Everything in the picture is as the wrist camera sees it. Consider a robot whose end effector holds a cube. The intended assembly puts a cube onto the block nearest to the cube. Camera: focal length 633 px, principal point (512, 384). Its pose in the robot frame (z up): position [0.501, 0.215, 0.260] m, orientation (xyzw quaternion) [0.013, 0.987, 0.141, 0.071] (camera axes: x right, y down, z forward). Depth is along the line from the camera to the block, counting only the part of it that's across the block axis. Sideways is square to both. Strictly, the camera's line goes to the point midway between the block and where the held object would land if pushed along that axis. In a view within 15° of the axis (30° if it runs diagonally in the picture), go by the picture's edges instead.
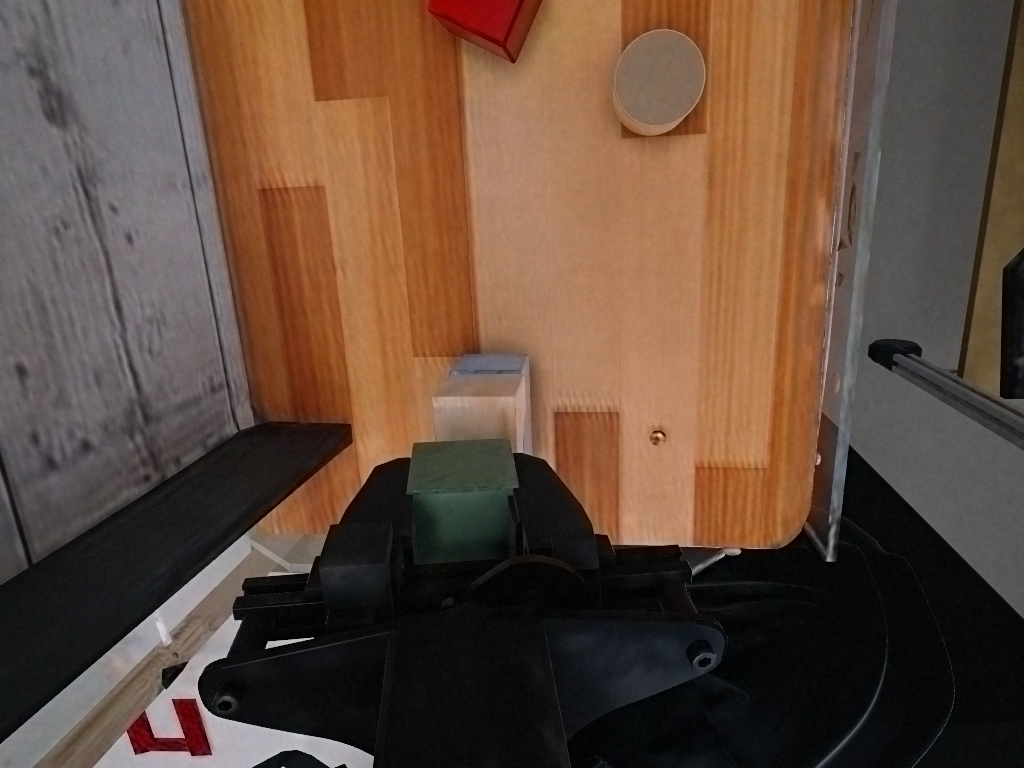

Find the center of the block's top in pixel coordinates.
(475, 439)
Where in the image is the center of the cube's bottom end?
(463, 484)
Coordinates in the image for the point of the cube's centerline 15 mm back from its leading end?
(464, 511)
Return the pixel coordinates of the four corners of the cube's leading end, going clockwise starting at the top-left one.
(412, 441), (509, 437), (511, 524), (419, 529)
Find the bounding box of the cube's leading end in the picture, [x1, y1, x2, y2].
[412, 437, 511, 529]
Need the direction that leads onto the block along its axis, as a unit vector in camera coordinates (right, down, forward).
[0.14, -0.28, 0.95]
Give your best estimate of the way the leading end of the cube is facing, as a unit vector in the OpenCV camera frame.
[-0.09, -0.35, 0.93]
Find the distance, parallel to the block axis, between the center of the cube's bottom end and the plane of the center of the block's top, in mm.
31 mm
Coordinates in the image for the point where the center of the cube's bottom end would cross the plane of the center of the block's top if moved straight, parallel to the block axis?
(482, 445)
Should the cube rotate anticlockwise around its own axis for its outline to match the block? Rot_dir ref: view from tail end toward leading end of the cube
Yes
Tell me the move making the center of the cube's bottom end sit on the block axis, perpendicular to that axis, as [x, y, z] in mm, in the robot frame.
[2.5, -2.1, 0.0]
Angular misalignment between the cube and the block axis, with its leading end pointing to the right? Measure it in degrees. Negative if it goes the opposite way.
-13.4
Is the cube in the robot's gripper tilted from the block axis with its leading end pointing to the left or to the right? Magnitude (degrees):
13.4° left
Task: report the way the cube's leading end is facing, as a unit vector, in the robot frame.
[0.22, -0.08, -0.97]
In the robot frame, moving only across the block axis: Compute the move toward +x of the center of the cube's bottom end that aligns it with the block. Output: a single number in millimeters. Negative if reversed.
2
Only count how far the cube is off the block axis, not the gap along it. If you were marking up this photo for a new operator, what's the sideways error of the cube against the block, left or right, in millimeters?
Right, 3 mm
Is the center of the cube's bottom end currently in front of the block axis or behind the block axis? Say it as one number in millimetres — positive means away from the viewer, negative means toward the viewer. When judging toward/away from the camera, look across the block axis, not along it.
1
